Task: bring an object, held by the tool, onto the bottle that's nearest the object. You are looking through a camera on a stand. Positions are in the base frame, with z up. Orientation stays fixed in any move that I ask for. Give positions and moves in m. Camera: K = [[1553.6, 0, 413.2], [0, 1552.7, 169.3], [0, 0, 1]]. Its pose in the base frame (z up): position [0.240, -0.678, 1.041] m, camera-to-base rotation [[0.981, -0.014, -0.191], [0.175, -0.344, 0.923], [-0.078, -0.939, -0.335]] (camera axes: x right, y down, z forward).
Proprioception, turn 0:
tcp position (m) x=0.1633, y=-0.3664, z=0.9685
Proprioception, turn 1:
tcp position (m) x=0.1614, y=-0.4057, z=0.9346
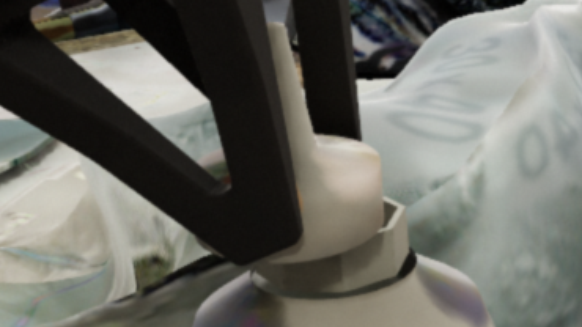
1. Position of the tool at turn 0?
x=0.1633, y=-0.3664, z=0.9685
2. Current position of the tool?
x=0.1614, y=-0.4057, z=0.9346
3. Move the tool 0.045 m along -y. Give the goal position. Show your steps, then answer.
Now at x=0.1614, y=-0.4057, z=0.9346
Move by x=0.0000, y=-0.0450, z=0.0000
x: 0.1614 + 0.0000 = 0.1614
y: -0.4057 - 0.0450 = -0.4507
z: 0.9346 + 0.0000 = 0.9346
Final answer: x=0.1614, y=-0.4507, z=0.9346
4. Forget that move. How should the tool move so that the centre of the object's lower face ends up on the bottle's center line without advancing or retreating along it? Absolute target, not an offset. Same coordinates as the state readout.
x=0.1658, y=-0.3926, z=0.9346
